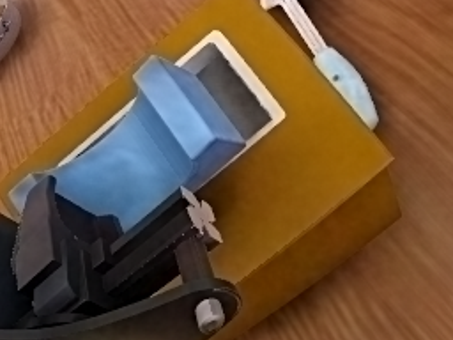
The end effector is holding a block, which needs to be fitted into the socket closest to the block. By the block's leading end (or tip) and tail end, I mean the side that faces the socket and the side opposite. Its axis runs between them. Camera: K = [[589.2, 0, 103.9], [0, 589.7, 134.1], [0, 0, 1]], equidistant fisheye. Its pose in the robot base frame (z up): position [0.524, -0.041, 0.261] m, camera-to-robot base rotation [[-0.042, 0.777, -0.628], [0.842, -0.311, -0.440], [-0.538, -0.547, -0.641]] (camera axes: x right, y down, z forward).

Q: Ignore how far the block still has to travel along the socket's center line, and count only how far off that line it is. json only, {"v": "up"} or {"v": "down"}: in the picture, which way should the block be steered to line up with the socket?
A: {"v": "up"}
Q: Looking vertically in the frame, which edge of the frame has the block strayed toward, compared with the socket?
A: The bottom edge
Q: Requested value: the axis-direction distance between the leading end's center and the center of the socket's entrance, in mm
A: 12
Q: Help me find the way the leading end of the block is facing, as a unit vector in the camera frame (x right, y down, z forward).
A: [0.44, 0.07, 0.89]
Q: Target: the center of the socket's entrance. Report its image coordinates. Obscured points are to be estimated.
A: [166, 142]
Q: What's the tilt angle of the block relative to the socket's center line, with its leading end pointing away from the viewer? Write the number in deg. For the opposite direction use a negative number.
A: -5
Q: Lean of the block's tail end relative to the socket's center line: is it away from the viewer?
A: yes
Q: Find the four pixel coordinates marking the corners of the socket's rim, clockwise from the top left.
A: [65, 165], [211, 40], [276, 116], [120, 243]
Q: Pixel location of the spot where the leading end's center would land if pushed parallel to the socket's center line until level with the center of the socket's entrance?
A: [158, 174]
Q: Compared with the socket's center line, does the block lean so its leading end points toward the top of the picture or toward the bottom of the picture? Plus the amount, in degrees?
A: 5° up
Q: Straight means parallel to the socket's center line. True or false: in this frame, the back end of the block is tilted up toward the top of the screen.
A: False
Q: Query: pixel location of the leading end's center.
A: [148, 171]
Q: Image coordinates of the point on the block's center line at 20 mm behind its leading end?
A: [122, 171]
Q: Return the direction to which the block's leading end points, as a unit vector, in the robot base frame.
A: [-0.53, -0.04, -0.85]
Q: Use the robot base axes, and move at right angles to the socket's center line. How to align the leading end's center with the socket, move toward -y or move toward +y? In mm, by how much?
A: 6 mm +y
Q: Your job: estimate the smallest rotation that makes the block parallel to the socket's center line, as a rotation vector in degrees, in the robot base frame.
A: [-5, -1, 3]
